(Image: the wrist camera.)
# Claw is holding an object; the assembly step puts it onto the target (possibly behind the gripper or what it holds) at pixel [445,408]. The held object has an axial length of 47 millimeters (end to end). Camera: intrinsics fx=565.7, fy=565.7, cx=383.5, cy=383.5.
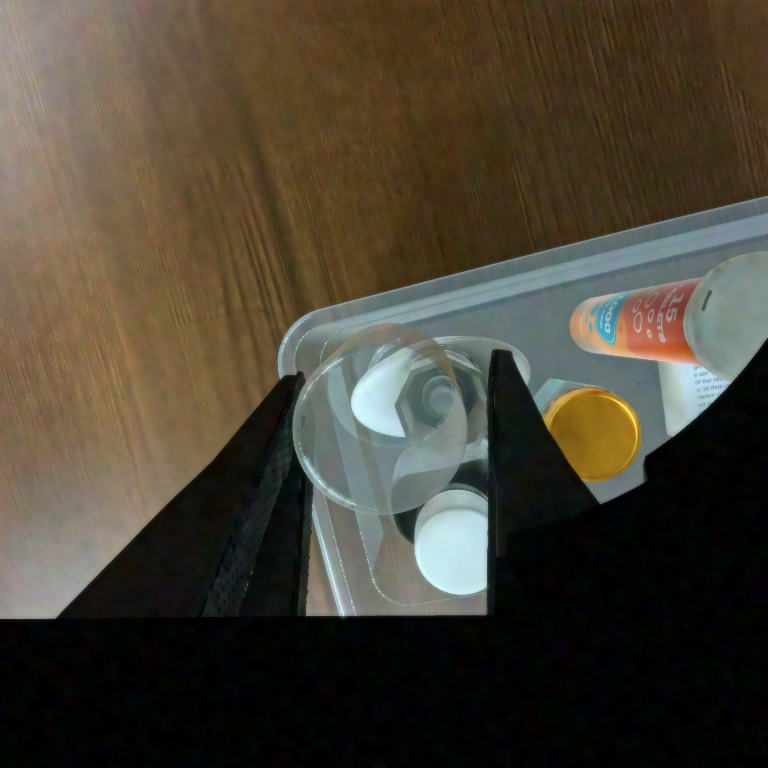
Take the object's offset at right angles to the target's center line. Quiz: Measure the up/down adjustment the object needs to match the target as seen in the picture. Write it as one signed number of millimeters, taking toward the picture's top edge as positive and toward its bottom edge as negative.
-5.9 mm

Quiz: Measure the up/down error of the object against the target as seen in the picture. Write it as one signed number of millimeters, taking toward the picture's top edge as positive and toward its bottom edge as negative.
+5.9 mm

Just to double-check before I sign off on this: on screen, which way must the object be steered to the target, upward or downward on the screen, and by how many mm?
Downward, 5.9 mm

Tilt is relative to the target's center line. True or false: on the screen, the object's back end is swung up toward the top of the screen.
False

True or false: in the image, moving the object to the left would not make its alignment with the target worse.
False

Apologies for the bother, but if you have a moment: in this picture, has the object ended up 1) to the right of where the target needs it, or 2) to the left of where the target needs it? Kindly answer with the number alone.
2
